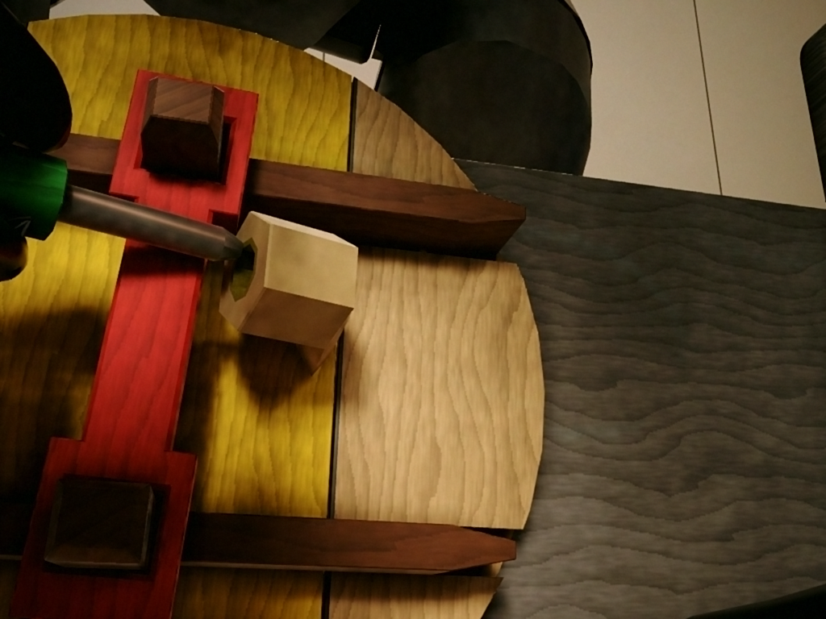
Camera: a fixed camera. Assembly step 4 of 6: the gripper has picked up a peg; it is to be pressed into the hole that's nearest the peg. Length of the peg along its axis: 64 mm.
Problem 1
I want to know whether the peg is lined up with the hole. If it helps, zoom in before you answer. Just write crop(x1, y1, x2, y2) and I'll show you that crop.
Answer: crop(120, 190, 310, 380)
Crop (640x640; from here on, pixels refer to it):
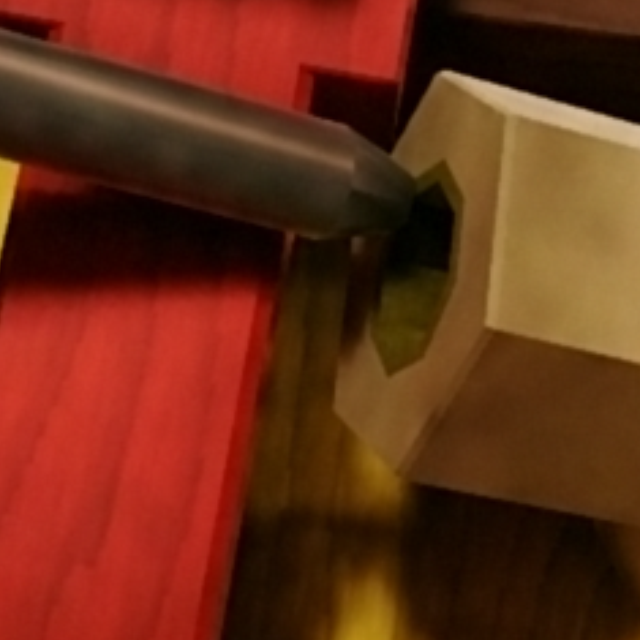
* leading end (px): (404, 202)
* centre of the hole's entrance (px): (415, 268)
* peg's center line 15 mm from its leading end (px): (180, 142)
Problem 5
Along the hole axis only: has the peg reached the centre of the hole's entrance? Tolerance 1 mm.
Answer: yes
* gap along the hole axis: 0.0004 m
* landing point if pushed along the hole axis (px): (409, 203)
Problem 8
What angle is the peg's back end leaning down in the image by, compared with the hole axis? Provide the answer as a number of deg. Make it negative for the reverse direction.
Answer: -0.6
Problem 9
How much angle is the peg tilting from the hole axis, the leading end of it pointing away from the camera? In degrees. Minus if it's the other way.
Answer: +0.7
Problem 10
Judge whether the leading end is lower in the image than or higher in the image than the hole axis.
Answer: higher
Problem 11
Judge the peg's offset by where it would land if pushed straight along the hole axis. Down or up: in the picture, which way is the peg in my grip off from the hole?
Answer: up
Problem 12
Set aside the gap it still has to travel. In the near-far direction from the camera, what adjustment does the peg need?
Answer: Move it nearer the camera.
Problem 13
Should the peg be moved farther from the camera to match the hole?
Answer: No
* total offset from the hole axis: 0.0056 m
